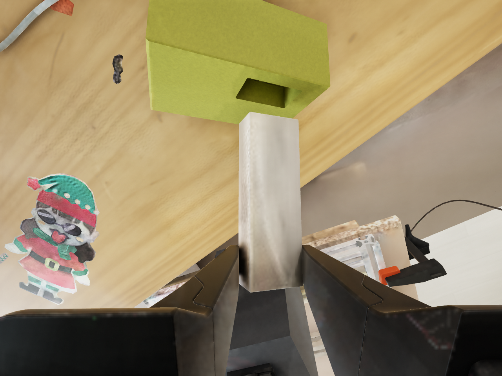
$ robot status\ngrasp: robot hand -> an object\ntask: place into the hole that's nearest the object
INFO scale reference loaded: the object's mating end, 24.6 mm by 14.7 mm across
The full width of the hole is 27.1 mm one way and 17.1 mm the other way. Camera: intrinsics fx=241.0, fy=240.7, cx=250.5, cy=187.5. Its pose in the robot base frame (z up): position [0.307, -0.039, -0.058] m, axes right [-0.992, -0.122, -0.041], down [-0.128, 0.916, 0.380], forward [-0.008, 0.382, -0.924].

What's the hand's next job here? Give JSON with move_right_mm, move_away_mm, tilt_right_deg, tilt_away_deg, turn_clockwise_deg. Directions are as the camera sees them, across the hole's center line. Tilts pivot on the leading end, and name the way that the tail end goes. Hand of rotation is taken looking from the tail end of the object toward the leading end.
{"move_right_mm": 0.0, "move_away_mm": -2.6, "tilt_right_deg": 0, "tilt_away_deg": -3, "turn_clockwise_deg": 0}

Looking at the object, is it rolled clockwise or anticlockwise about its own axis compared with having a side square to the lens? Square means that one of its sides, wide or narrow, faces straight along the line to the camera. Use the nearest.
Clockwise

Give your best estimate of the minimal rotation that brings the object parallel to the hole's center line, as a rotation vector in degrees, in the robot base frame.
[3, 1, 0]

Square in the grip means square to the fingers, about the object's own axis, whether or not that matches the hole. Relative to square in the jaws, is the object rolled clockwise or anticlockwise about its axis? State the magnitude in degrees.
20 deg clockwise

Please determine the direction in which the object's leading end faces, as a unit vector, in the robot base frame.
[0.13, -0.86, -0.49]

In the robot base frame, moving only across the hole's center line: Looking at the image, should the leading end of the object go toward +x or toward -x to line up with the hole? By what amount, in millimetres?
0.3 mm +x

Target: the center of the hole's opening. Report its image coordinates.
(267, 94)

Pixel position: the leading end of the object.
(268, 121)

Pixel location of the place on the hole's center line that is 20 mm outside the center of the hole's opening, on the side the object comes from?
(268, 134)

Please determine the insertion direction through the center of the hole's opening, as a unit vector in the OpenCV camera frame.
[0.01, -0.98, 0.18]

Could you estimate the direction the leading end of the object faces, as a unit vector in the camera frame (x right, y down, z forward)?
[0.00, -0.99, 0.12]

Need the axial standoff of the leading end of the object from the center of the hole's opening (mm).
12.2

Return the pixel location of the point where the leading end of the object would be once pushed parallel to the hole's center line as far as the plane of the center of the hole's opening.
(268, 97)
